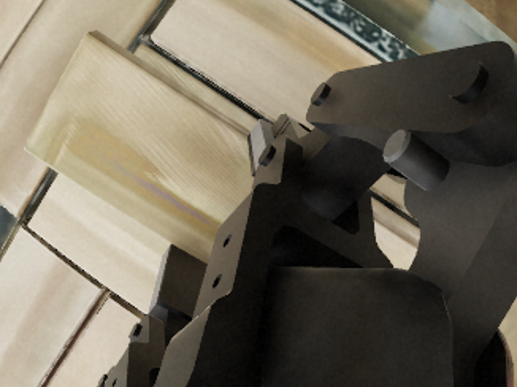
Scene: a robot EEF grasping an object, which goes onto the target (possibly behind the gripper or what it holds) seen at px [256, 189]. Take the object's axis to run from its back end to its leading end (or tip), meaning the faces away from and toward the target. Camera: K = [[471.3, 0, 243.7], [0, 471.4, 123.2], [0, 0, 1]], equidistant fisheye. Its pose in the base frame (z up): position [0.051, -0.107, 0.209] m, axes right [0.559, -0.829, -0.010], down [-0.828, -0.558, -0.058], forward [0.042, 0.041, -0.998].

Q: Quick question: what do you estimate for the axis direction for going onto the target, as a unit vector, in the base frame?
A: [0.00, 0.00, -1.00]
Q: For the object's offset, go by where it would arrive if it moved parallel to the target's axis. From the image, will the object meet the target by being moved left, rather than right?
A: No
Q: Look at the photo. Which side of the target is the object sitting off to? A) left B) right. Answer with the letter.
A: A
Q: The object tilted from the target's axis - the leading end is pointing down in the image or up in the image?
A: up
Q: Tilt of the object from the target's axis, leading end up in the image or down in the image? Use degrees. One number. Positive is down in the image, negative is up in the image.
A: -18
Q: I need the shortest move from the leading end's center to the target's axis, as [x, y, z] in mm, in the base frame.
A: [4.2, -1.5, 0.0]
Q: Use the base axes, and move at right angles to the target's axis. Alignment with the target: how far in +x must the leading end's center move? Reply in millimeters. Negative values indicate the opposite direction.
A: 4.2
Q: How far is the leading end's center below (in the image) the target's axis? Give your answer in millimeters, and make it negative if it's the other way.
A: 2.6
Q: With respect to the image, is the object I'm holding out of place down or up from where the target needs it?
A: down
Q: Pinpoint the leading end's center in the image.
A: [246, 203]
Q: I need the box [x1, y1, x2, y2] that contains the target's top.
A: [78, 41, 430, 327]
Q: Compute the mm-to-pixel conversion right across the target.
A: 2.5
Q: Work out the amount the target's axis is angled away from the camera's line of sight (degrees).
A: 5°
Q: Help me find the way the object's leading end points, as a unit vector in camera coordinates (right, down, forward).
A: [-0.02, -0.25, 0.97]
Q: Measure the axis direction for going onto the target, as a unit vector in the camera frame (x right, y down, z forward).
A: [0.01, 0.06, 1.00]
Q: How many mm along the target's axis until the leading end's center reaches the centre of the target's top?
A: Can't tell exactly from nearly end-on: probably 24 to 44 mm. A look from the side would settle it.
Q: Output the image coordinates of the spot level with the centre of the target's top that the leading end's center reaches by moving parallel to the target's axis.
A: [247, 195]
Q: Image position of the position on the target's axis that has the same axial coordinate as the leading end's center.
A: [257, 195]
